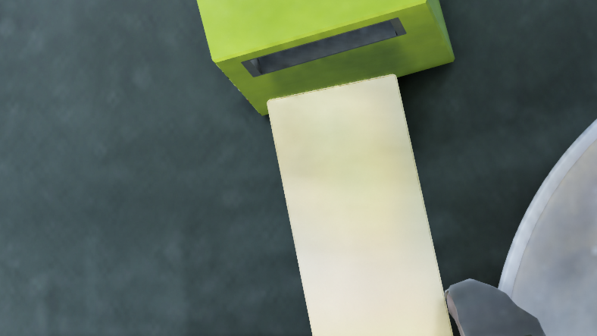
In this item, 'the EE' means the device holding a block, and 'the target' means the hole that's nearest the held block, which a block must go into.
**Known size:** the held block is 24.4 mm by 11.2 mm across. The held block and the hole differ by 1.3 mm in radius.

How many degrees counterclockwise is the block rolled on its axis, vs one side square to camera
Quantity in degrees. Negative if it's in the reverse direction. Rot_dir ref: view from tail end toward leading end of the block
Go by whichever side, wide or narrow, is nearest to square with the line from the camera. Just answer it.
0
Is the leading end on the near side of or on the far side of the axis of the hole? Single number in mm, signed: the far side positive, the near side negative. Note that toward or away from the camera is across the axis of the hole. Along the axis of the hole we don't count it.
-3.4
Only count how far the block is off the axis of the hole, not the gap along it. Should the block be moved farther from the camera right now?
Yes
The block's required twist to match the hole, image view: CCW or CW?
CCW
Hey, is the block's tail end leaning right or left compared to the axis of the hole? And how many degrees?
left, 3°
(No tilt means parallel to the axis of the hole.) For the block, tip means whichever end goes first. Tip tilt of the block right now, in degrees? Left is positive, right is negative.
-3°
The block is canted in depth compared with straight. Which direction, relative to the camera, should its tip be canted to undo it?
Toward the camera
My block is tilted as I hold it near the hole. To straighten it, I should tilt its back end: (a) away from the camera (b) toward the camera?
a
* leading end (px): (333, 98)
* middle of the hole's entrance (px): (324, 47)
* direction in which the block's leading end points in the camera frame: [-0.17, -0.89, 0.42]
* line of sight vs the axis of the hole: 77°
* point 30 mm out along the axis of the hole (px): (365, 200)
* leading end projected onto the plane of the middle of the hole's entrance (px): (319, 45)
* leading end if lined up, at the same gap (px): (338, 101)
